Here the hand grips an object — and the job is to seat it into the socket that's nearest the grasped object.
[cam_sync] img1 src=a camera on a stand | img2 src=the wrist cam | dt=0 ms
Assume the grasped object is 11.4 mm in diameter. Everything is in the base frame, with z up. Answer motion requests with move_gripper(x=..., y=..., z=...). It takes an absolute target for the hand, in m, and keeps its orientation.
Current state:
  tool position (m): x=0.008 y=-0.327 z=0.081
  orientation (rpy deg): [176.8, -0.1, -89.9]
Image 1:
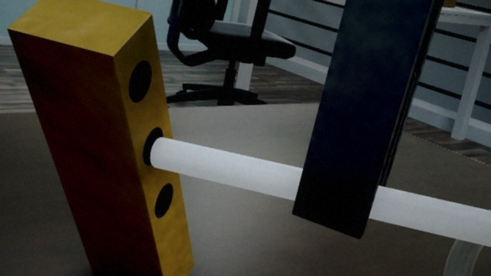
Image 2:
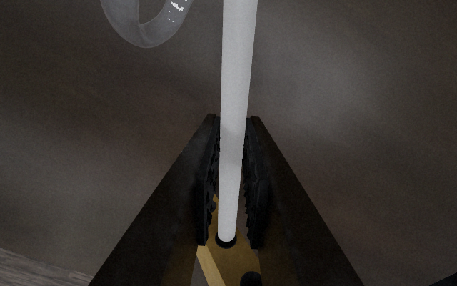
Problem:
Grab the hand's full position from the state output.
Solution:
x=0.008 y=-0.327 z=0.081
